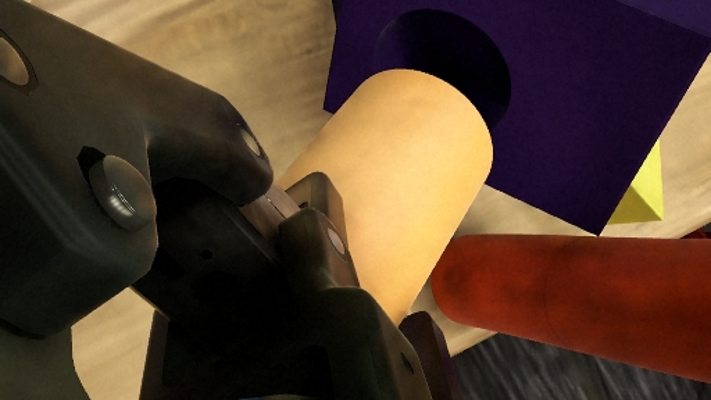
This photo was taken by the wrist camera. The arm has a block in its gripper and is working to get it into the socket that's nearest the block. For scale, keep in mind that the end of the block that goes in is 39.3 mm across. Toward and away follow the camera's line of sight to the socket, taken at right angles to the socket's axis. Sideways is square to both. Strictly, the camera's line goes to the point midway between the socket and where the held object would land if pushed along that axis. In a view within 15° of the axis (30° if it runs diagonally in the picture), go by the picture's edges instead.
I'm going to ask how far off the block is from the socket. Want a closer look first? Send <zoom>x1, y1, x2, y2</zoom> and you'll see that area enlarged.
<zoom>340, 10, 660, 330</zoom>
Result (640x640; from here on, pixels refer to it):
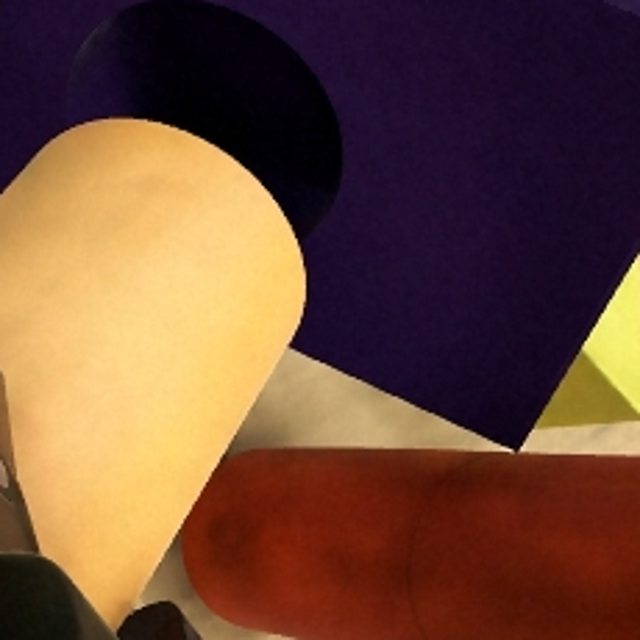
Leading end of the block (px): (158,252)
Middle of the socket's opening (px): (199,136)
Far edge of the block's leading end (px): (95,339)
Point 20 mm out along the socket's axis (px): (140,217)
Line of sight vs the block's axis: 43 deg
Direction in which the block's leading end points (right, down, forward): [0.46, -0.61, 0.65]
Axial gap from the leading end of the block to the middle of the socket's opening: 0.027 m
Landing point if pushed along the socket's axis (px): (237,139)
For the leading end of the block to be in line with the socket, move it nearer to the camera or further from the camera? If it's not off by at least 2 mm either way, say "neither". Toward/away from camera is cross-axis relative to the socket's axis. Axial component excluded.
Further
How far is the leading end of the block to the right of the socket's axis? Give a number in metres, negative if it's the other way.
0.004
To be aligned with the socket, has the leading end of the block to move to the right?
No
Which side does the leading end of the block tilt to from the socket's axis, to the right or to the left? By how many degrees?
Right, 1 deg
